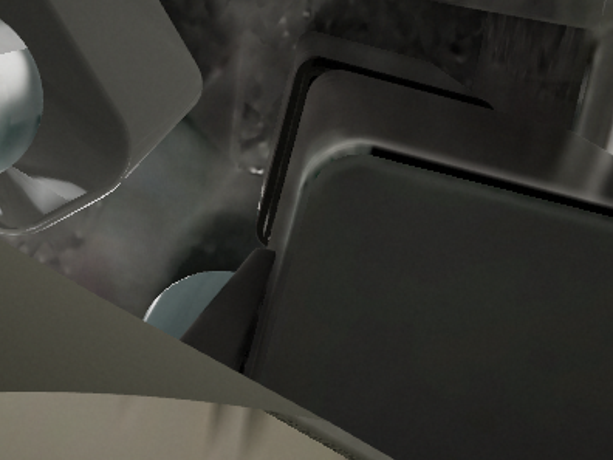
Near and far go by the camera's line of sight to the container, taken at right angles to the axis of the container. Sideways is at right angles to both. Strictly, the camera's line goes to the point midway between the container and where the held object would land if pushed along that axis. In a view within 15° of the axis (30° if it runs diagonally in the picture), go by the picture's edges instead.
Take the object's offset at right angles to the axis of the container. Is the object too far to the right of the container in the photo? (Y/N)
Y
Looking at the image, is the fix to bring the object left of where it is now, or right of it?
The fix is to bring it left.
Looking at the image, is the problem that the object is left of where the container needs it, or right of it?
It's right of it.
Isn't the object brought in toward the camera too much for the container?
Yes
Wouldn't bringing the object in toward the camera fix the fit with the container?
No
